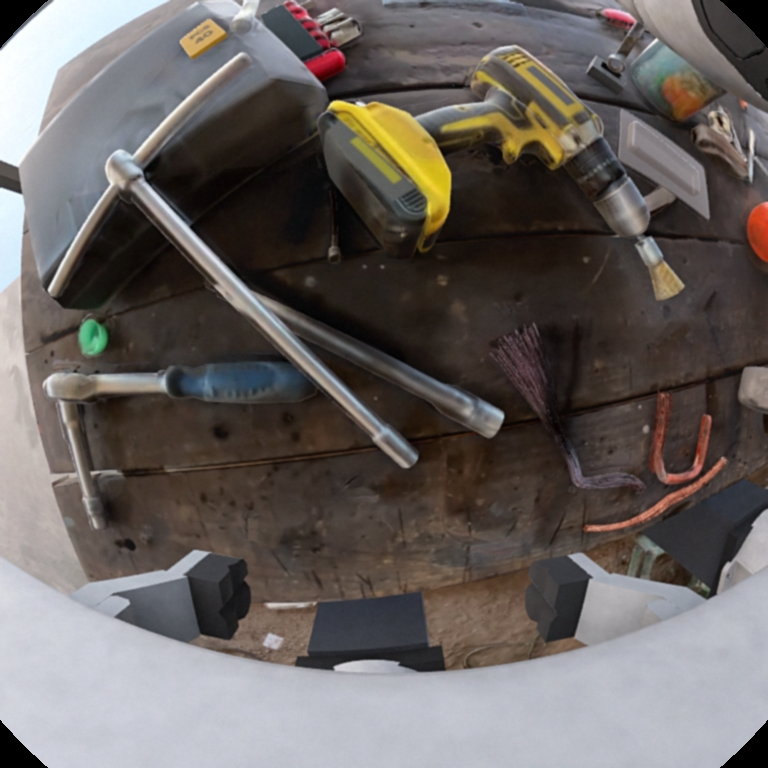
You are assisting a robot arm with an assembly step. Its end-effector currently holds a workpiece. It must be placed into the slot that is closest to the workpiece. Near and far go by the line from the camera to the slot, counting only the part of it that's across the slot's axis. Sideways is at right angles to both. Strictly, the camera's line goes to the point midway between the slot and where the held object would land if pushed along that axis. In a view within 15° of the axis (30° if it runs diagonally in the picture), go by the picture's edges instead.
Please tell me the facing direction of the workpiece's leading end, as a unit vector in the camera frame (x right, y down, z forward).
[0.08, -0.08, 0.99]
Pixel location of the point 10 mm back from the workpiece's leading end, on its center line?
(616, 64)
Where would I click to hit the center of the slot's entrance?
(611, 70)
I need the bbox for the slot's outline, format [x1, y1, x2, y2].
[600, 61, 622, 80]
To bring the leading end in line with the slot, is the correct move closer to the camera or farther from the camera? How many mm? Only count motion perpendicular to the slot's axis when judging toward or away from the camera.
Can't tell exactly from this view: probably between 7.0 mm closer and 4.0 mm farther. A closer look or another angle would help.
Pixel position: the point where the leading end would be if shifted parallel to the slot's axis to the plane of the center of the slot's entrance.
(611, 70)
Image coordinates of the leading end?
(612, 69)
